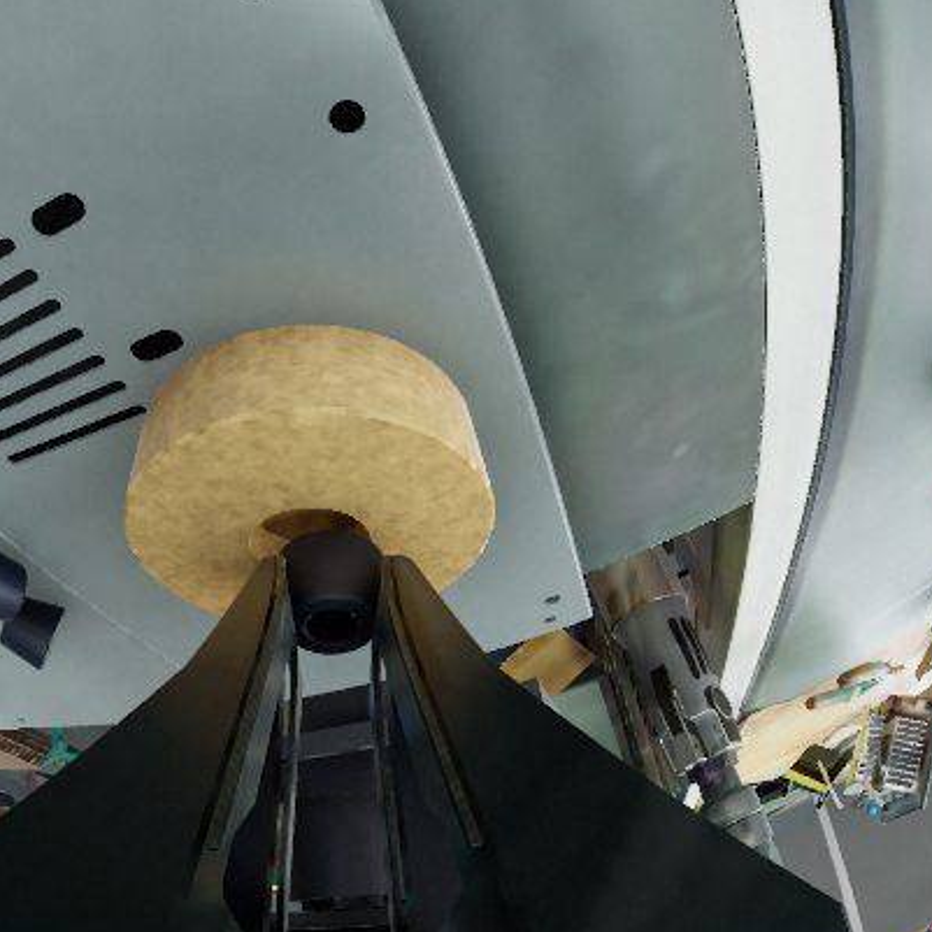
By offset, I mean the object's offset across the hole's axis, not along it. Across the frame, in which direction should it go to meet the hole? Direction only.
left
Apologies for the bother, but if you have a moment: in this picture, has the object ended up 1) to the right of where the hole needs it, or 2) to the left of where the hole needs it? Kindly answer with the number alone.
1
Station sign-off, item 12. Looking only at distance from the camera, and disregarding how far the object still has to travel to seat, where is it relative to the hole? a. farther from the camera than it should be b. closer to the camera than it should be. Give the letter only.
a
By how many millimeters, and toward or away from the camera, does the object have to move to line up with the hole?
3.0 mm toward the camera.
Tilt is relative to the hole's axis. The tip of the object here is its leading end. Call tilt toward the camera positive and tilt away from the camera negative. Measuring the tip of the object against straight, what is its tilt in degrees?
-13°
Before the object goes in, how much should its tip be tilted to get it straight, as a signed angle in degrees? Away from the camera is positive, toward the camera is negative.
-13°
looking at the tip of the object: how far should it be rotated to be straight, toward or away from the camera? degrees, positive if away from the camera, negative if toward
-13°
